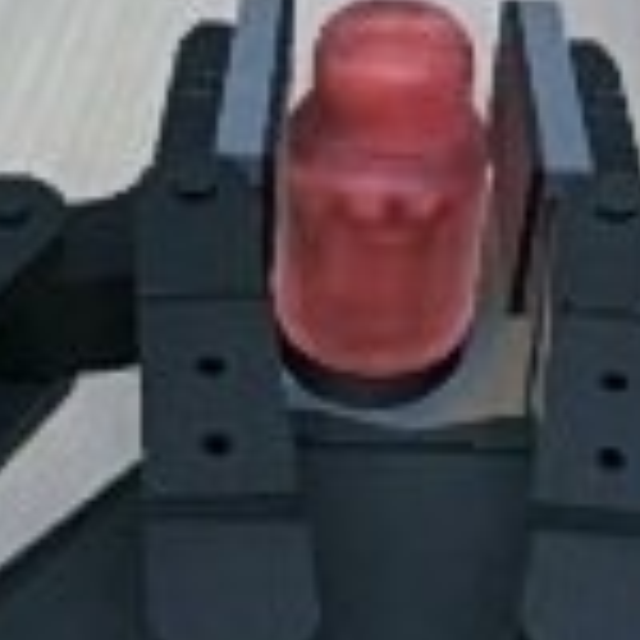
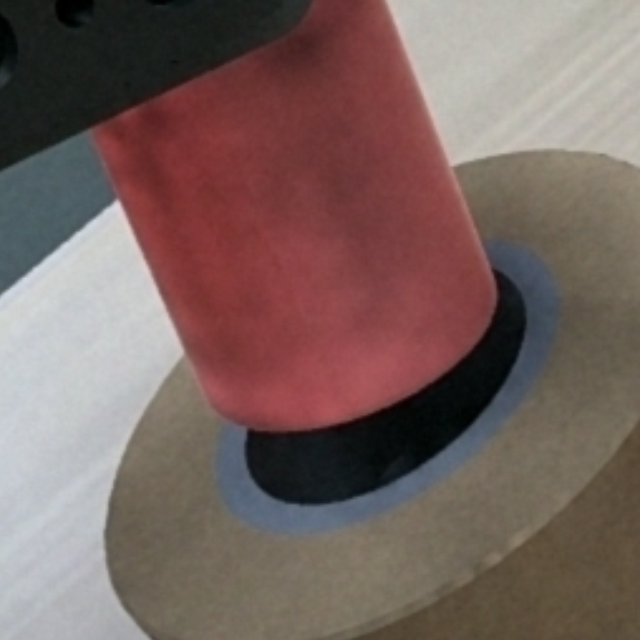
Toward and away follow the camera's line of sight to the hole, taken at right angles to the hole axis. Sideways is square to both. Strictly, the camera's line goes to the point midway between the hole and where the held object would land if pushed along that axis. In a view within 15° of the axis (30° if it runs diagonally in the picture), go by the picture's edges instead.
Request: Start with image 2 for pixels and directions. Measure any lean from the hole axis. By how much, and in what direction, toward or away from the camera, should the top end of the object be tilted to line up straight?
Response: 3° toward the camera
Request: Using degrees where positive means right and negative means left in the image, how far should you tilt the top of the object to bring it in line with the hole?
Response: -13°
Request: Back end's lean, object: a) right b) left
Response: a
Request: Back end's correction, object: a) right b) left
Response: b
